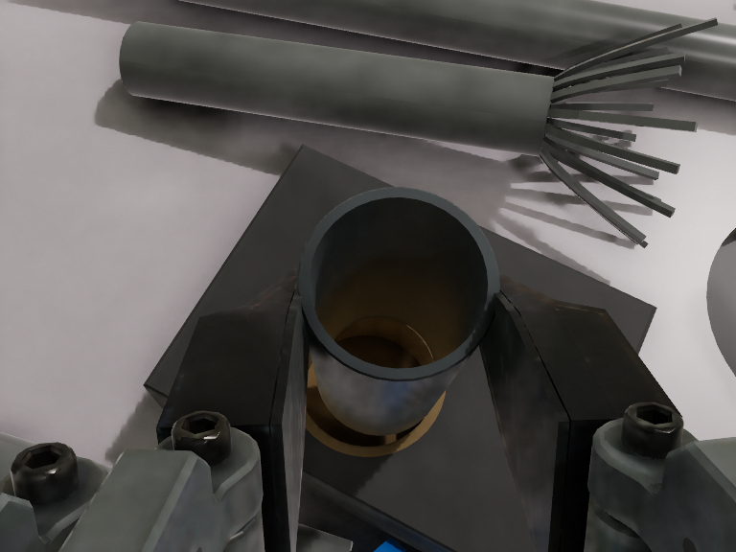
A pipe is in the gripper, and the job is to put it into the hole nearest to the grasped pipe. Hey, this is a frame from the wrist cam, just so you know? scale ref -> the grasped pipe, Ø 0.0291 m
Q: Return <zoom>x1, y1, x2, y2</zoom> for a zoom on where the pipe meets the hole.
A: <zoom>190, 110, 590, 510</zoom>
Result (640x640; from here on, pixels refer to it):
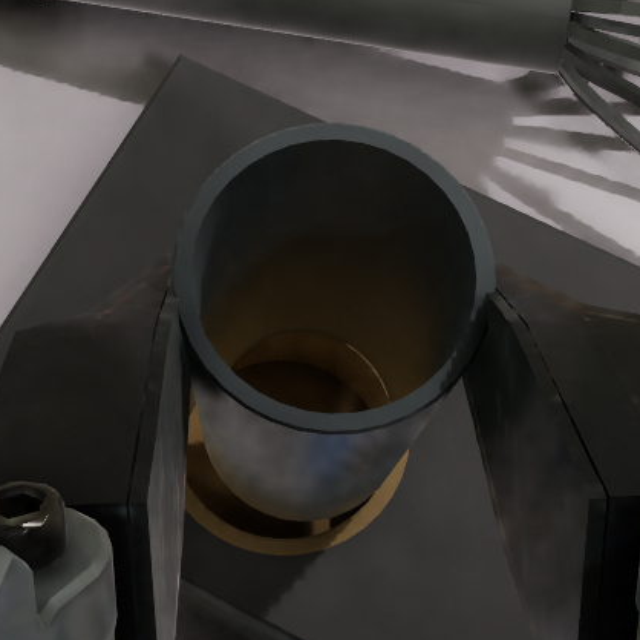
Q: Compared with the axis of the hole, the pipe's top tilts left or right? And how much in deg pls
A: 1° right
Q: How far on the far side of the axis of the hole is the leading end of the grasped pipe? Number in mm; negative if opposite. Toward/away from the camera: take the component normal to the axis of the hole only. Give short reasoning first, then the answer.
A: Bottom at (303, 418), hole at (283, 428)
Gap along the axis ≈ 6.2 mm
Pushed straight in, it lands at (301, 430)
Its miss has a component of 0.7 px closer to the camera
Scale that way ≈ 6.52 px/mm
Offset = 0.7 / 6.52 = 0.1 mm
Final answer: -0.1
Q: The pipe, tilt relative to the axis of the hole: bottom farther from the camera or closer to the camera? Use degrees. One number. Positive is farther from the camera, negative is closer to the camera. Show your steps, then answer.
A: If it were straight, the pipe would be seen about 17° from end-on
It's seen about 10° from end-on
Its top leans 17 - 10 = 7° closer to the camera, so its bottom points farther from the camera
Final answer: 7
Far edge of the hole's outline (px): (294, 325)
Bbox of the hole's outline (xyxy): [173, 325, 394, 538]
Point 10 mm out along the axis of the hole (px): (285, 407)
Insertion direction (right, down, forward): [-0.02, 0.41, 0.91]
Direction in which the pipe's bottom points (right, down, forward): [-0.02, 0.29, 0.96]
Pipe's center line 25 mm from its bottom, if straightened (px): (310, 358)
